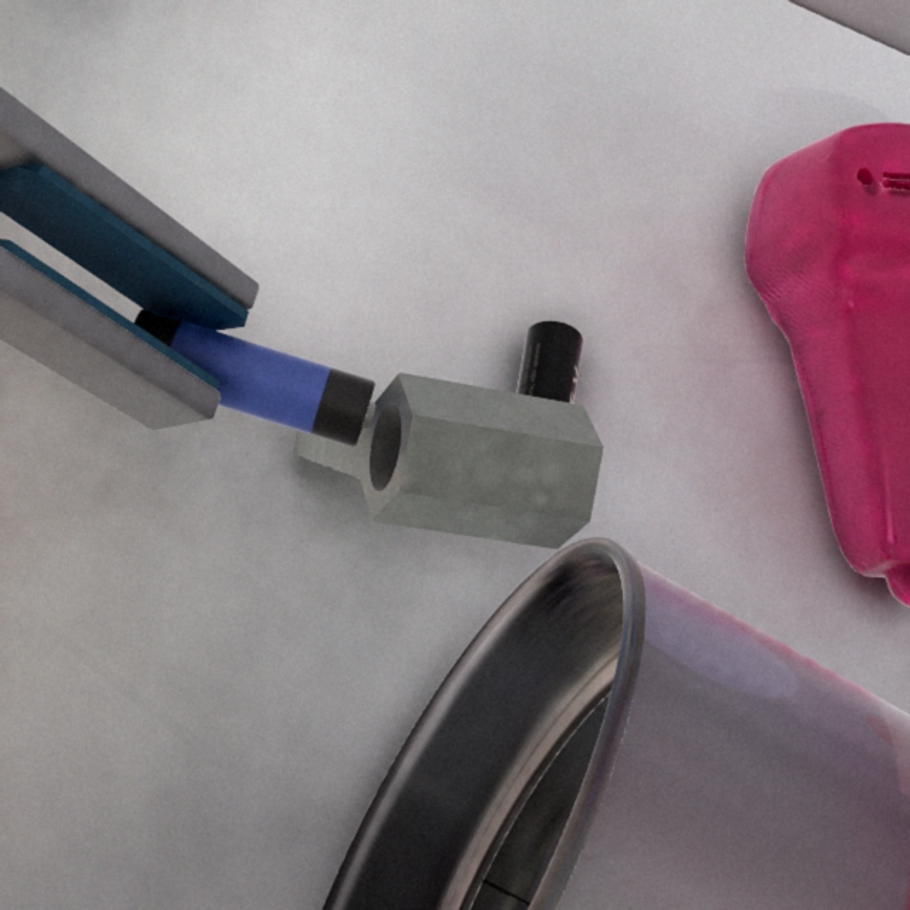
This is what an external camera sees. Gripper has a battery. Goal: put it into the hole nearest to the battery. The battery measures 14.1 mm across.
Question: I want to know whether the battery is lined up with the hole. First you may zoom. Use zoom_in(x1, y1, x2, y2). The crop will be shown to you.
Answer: zoom_in(100, 270, 440, 610)
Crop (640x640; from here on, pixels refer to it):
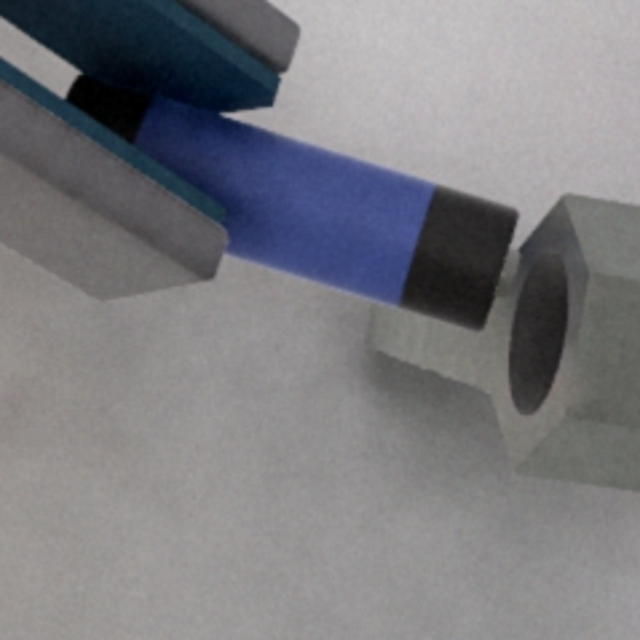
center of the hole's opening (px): [538, 333]
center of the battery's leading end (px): [514, 275]
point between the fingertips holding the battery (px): [198, 163]
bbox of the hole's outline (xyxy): [508, 249, 568, 416]
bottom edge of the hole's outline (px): [524, 416]
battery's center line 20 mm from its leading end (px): [335, 220]
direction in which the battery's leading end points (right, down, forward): [0.95, 0.30, 0.04]
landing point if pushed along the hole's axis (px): [527, 278]
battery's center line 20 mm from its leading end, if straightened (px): [336, 245]
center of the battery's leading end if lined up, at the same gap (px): [524, 330]
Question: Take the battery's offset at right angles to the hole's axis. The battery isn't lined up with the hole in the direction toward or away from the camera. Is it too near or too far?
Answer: Too far
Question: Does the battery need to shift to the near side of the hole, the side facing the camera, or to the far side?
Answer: near
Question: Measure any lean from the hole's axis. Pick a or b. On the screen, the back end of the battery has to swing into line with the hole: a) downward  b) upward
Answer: a
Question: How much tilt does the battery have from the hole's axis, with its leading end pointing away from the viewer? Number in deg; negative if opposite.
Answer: -18
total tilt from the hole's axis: 20°
